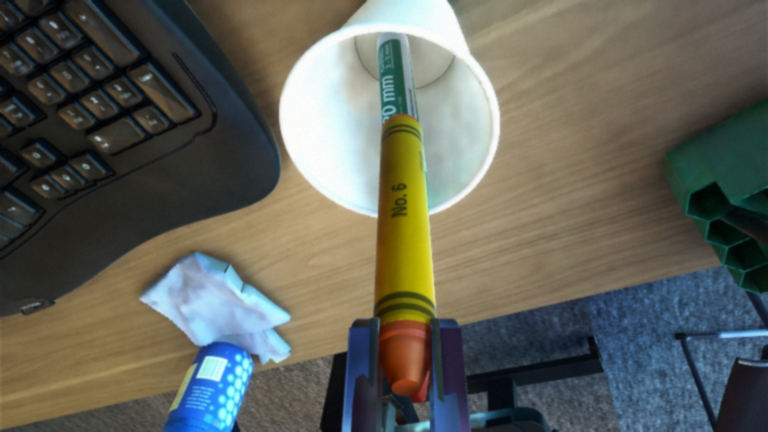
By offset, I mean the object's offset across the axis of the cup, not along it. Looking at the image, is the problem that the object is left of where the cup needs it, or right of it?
It's right of it.
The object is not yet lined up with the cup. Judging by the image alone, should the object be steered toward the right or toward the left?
Toward the left
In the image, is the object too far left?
No
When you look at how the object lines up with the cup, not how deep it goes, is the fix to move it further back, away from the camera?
Yes
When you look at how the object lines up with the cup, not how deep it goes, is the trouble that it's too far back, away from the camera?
No
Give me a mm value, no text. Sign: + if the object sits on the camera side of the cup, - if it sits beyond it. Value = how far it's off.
4
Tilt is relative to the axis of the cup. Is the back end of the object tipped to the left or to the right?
right
